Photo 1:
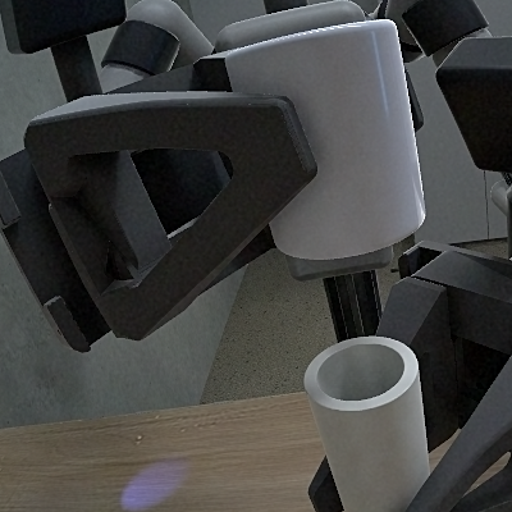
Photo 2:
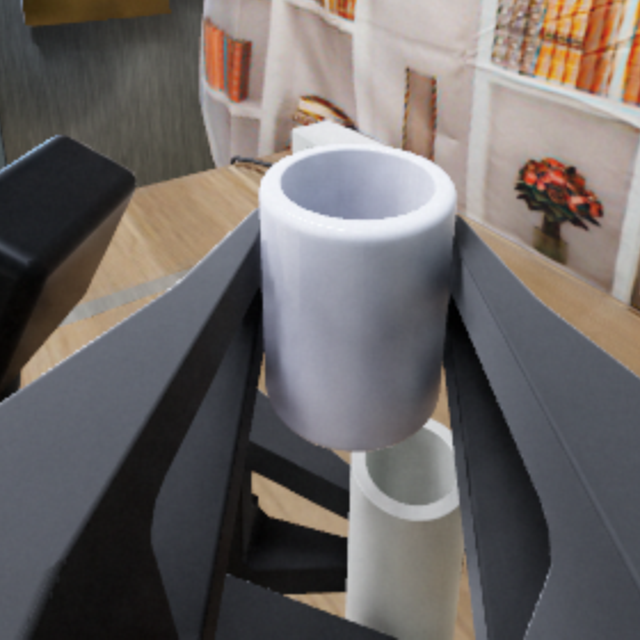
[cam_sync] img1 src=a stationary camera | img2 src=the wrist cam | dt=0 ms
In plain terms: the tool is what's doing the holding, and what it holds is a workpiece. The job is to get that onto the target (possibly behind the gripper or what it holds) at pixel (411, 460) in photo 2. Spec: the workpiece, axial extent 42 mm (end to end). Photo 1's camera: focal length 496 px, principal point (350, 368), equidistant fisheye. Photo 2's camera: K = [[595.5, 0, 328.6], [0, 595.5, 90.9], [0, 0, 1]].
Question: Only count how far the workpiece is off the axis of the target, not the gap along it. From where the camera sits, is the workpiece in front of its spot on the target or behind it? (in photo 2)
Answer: in front
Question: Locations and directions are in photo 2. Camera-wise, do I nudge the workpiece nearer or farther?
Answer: farther
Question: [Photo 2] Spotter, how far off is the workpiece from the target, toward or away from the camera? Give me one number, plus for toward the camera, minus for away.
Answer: +8.1 mm
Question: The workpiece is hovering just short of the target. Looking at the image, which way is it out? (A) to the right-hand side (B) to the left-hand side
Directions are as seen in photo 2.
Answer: B
